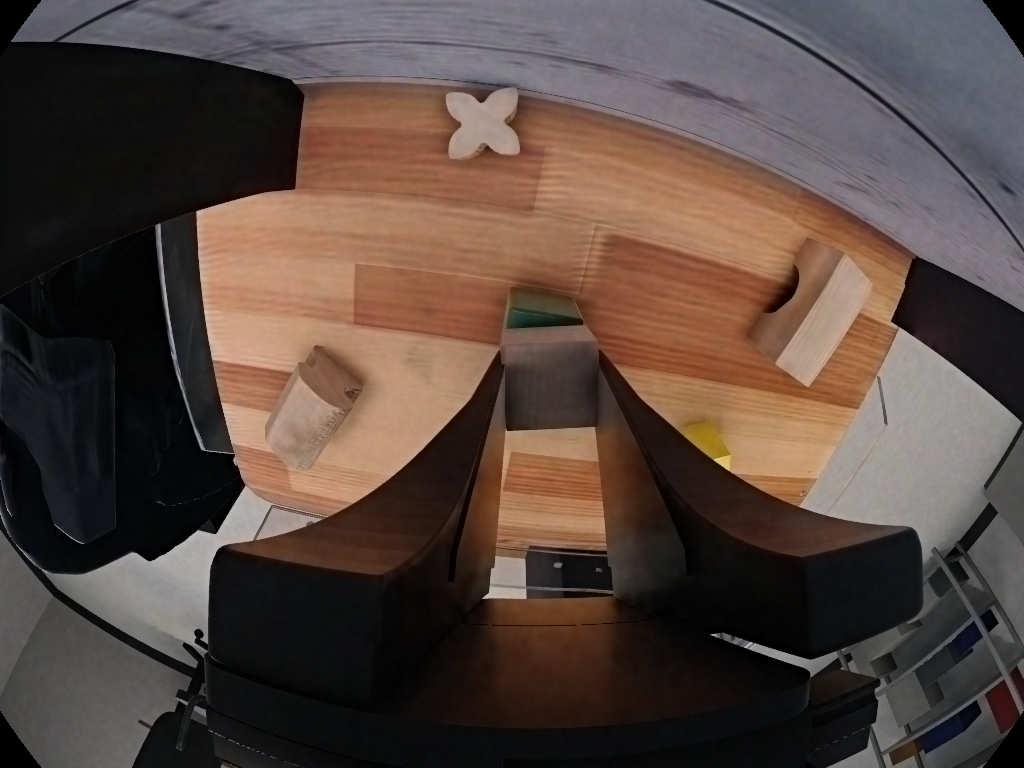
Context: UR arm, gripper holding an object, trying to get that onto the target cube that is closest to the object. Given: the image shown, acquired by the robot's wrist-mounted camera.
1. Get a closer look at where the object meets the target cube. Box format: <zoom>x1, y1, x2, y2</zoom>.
<zoom>450, 280, 630, 460</zoom>
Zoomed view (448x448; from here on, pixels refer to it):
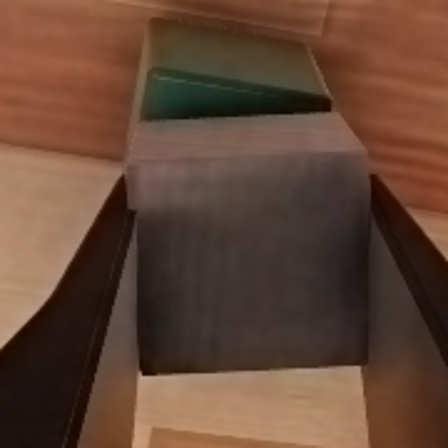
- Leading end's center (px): [242, 210]
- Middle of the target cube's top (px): [224, 173]
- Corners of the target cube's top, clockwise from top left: [147, 67], [337, 99], [292, 269], [116, 243]
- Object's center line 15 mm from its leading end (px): [247, 239]
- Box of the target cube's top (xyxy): [116, 67, 337, 269]
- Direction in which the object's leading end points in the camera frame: [0.04, -0.31, 0.95]
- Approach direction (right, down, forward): [0.00, -0.50, 0.86]
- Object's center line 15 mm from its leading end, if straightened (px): [251, 260]
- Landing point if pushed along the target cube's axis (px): [240, 198]

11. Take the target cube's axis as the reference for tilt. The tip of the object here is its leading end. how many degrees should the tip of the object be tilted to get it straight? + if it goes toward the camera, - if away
+12°

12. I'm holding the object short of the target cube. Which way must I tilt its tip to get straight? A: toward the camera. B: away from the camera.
A

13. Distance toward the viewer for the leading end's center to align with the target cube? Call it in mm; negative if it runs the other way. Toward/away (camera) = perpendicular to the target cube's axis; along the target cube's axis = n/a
4.7

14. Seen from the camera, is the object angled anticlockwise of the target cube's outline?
Yes
